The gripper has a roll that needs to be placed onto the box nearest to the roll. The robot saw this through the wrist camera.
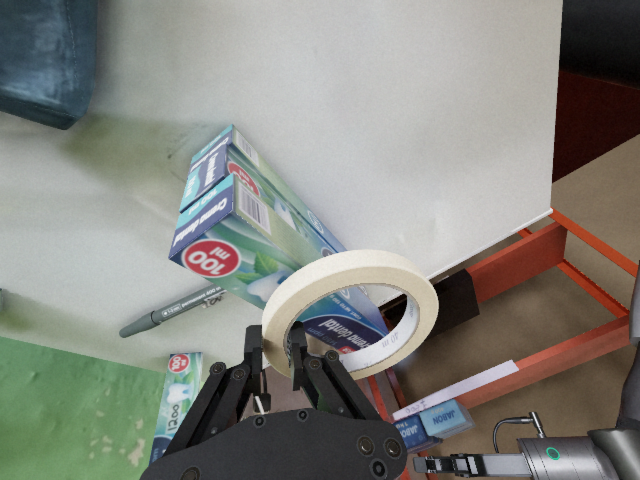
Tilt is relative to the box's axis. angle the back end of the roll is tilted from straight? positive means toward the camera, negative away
+8°
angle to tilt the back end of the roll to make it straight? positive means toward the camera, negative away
-8°
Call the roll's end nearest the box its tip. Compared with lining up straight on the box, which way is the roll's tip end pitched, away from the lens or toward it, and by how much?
Away from the lens, 8°
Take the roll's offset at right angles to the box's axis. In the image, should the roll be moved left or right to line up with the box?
Left
